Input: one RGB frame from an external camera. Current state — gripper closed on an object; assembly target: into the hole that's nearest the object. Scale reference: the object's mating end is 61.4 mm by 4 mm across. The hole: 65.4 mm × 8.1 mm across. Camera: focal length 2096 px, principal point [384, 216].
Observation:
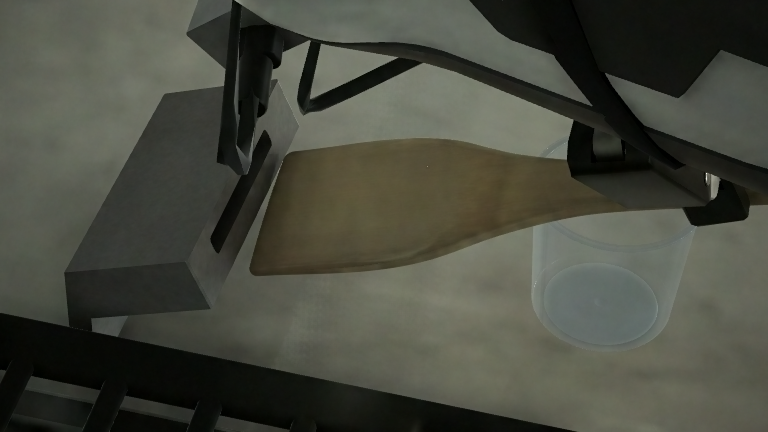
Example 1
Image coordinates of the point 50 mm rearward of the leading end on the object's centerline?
[383, 204]
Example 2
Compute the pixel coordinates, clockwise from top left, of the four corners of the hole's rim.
[264, 127], [272, 143], [217, 256], [209, 239]
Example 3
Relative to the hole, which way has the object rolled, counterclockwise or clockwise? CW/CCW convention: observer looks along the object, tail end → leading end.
counterclockwise
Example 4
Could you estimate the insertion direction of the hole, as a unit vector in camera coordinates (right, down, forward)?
[-0.90, 0.09, 0.43]
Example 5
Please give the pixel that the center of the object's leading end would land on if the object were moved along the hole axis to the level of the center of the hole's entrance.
[260, 214]
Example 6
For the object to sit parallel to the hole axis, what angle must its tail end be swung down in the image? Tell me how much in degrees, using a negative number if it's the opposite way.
-1.1
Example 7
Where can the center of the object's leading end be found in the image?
[265, 213]
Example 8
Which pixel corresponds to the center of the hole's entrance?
[241, 190]
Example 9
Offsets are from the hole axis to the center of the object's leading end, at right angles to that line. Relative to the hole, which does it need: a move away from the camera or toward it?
toward
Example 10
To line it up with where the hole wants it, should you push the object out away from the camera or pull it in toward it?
Pull in
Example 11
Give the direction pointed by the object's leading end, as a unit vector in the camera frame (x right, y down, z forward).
[-0.90, 0.07, 0.43]
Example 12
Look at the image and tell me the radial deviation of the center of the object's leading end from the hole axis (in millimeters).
15.9 mm
